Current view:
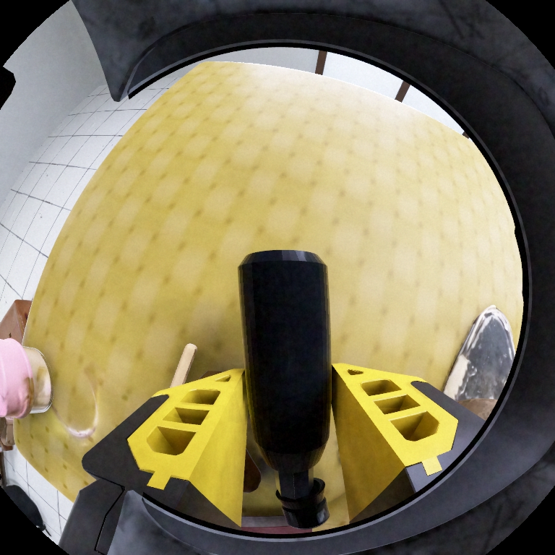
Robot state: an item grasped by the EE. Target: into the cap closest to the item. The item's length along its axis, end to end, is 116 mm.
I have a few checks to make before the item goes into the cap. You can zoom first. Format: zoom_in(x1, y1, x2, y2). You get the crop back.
zoom_in(200, 400, 350, 550)
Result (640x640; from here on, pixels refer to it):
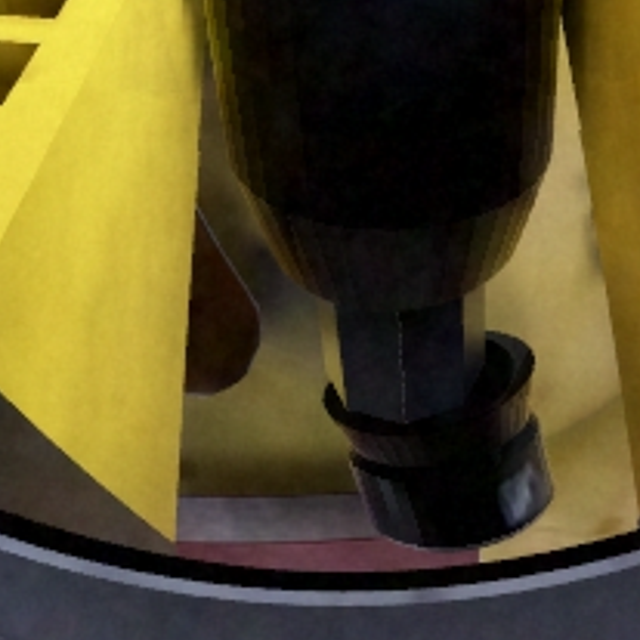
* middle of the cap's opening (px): (429, 381)
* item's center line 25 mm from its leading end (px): (399, 229)
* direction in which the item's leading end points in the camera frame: [0.06, 1.00, -0.03]
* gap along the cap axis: 3.8 mm
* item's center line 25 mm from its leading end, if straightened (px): (363, 207)
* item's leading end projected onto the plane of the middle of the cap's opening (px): (410, 391)

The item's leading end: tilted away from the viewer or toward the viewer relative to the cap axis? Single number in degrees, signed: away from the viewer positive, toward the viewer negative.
14

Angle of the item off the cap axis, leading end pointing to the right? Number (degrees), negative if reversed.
-7

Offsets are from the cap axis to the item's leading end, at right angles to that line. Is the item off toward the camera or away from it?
toward

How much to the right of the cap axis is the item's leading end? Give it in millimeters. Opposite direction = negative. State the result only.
-2.5

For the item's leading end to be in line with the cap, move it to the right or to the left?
right
